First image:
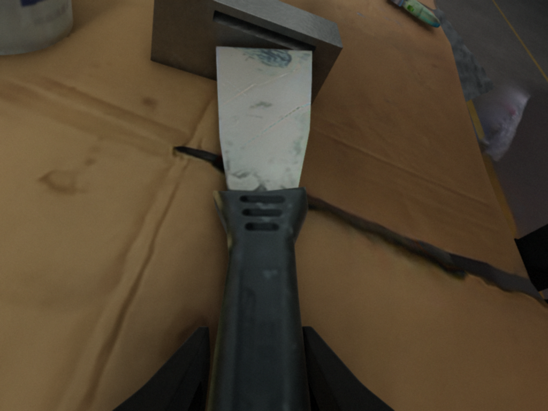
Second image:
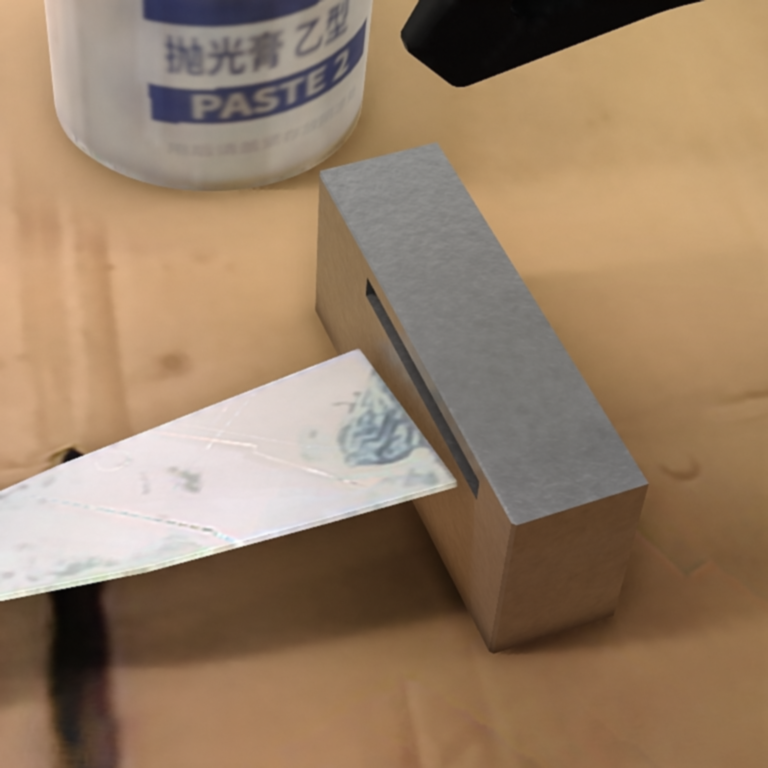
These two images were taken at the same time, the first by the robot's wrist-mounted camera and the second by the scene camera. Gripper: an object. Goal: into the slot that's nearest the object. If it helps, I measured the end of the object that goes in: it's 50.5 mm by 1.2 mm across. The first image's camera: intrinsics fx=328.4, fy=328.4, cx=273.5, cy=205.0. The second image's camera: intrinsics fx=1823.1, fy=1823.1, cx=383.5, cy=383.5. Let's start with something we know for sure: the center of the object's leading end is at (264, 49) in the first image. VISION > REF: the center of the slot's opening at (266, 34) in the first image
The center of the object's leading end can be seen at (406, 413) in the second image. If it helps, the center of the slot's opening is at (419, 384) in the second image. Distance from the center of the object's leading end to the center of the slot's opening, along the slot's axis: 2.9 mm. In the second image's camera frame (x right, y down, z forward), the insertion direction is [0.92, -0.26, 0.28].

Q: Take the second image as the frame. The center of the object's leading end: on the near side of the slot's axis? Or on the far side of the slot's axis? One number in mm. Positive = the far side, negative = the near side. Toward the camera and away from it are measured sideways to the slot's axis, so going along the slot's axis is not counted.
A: 4.5
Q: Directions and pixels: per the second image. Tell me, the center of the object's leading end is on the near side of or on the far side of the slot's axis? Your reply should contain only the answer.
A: Far side
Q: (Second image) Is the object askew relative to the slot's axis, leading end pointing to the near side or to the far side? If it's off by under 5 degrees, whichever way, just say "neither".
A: neither
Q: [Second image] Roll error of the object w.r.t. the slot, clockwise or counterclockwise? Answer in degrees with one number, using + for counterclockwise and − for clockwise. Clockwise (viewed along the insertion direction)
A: 17
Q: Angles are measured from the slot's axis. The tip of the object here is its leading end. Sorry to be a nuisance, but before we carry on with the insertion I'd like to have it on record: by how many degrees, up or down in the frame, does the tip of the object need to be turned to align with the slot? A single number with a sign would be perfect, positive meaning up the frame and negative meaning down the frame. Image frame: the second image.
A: -2°
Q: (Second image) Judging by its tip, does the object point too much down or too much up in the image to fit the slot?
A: up
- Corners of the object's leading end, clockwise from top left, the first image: (215, 46), (312, 50), (311, 52), (216, 48)
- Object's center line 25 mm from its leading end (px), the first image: (263, 79)
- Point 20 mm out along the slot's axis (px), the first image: (266, 55)
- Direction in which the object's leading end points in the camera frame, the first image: [-0.01, -0.84, 0.55]
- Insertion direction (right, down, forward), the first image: [-0.01, -0.81, 0.58]
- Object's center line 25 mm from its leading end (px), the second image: (286, 452)
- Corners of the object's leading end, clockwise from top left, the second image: (359, 347), (458, 480), (459, 486), (359, 352)
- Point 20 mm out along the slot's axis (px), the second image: (323, 411)
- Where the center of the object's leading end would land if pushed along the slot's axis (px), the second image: (419, 409)
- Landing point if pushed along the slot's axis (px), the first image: (264, 46)
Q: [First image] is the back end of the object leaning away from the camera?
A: yes
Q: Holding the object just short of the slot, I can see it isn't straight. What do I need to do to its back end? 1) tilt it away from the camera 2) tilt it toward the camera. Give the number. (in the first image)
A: 2
